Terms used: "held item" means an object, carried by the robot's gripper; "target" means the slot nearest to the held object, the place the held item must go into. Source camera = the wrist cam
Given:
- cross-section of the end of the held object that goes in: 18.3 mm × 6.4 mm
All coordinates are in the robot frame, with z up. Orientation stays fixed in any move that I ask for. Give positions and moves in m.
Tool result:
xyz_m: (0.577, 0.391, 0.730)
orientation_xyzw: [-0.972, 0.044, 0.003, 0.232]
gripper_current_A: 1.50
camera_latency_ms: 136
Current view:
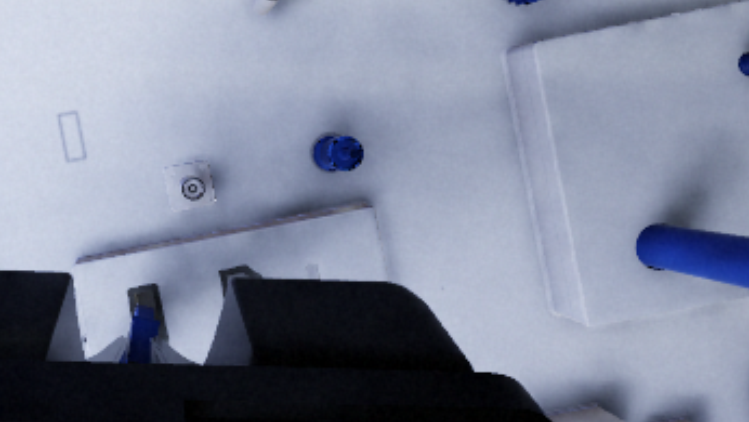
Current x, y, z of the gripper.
(0.577, 0.391, 0.730)

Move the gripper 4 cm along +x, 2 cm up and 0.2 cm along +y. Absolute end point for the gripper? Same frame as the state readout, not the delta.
(0.617, 0.393, 0.750)
